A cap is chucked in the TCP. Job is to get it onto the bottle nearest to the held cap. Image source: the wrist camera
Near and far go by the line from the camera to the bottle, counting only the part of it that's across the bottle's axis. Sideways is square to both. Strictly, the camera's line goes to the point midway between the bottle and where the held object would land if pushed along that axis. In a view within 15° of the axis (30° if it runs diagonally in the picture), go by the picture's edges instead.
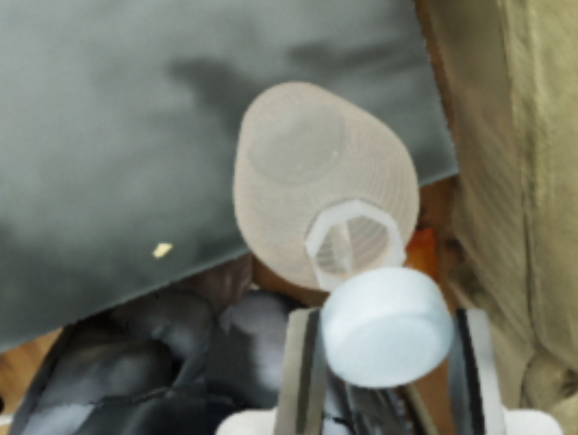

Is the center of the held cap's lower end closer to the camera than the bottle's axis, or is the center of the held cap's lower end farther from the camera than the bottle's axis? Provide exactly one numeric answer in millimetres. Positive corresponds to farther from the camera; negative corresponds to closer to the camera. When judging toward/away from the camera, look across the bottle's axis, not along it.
+11.7
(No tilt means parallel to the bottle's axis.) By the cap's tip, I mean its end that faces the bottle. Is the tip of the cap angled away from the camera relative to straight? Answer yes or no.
no
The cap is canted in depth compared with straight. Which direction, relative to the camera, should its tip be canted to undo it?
Away from the camera
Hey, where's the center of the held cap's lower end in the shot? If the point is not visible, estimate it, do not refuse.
(381, 311)
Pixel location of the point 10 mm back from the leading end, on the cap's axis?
(391, 343)
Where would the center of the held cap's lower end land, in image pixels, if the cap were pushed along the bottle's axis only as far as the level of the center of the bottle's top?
(374, 296)
